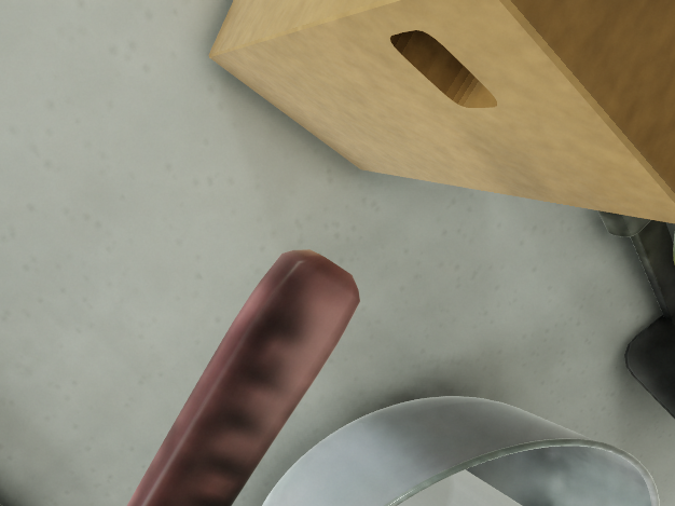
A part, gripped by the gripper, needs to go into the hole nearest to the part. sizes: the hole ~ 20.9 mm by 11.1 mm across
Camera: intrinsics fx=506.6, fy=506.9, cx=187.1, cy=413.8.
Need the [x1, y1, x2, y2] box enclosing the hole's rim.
[390, 30, 496, 107]
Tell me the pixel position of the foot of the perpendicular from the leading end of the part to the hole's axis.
[328, 261]
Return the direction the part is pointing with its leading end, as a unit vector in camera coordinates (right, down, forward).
[0.47, -0.82, -0.33]
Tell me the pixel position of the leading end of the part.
[329, 260]
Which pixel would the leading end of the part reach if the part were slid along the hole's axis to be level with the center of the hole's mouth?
[454, 57]
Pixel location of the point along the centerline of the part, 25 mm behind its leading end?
[257, 379]
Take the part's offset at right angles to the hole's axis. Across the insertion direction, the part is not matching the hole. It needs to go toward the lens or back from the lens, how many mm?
Back from the lens, 6.2 mm.
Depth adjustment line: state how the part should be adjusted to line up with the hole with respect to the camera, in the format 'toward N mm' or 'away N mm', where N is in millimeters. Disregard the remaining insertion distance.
away 6.2 mm
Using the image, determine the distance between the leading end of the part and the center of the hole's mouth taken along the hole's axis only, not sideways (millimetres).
34.2
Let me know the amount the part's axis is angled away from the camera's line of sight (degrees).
87
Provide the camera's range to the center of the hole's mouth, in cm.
11.0 cm
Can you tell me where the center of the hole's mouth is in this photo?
[444, 72]
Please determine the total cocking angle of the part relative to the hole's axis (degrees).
0
